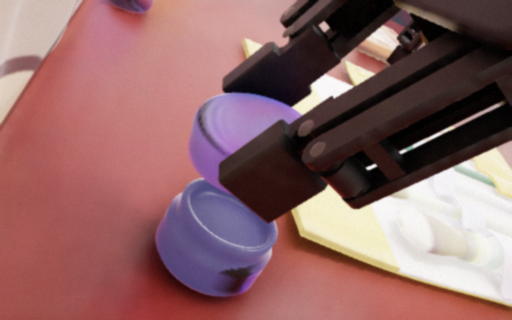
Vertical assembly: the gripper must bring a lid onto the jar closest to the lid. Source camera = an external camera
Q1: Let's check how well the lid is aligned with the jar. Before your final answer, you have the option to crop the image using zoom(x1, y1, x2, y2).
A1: zoom(100, 70, 330, 300)
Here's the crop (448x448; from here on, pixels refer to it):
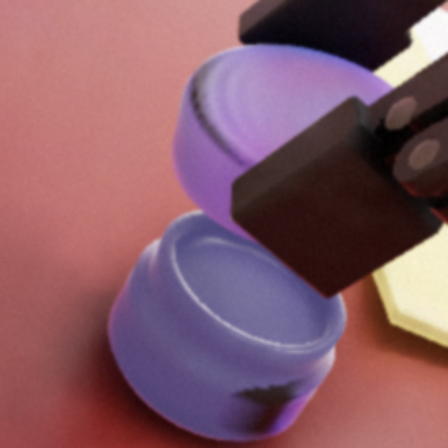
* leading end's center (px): [292, 170]
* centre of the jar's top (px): [256, 277]
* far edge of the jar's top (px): [283, 231]
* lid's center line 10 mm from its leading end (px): [309, 114]
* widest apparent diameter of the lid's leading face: 247 px
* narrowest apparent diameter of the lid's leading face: 146 px
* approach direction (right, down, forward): [-0.46, 0.76, 0.46]
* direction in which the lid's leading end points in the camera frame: [-0.24, 0.77, 0.59]
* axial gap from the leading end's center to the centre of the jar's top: 19.4 mm
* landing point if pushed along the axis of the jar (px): [235, 268]

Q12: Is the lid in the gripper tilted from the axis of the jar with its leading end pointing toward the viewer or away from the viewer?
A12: away

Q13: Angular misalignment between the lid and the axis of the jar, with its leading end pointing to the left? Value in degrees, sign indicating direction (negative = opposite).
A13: -11

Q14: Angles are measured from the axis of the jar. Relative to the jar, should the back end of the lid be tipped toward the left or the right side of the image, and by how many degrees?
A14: Toward the right side, 11 degrees
